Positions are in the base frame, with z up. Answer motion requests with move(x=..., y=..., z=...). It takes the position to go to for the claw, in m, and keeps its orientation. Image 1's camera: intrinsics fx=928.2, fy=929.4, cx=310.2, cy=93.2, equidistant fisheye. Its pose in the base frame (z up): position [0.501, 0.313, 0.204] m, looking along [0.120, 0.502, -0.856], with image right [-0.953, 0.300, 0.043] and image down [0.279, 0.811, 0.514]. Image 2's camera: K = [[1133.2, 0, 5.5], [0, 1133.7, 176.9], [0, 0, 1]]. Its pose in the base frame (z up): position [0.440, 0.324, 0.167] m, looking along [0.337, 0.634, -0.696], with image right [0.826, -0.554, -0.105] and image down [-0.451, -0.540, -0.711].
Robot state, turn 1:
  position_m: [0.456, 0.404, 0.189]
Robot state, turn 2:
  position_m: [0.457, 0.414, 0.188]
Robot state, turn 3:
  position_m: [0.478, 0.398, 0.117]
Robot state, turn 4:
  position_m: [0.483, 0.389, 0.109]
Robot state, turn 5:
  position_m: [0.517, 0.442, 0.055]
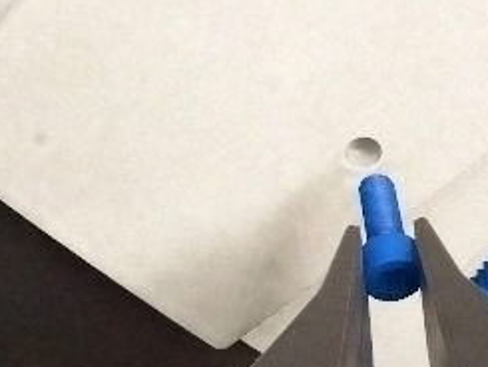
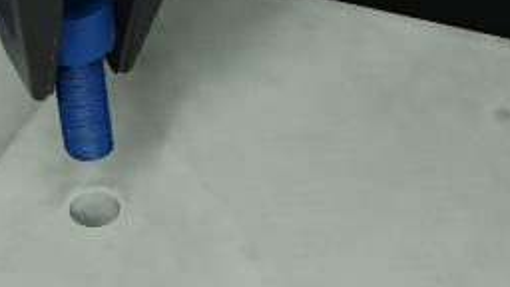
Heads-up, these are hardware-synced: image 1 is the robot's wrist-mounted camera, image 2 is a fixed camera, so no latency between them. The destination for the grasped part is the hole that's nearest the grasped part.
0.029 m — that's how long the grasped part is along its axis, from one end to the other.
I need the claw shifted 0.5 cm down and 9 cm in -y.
move(x=0.517, y=0.352, z=0.050)
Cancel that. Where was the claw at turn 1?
[0.456, 0.404, 0.189]
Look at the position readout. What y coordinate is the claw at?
0.442 m
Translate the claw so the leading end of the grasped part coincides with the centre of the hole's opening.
move(x=0.519, y=0.445, z=0.036)
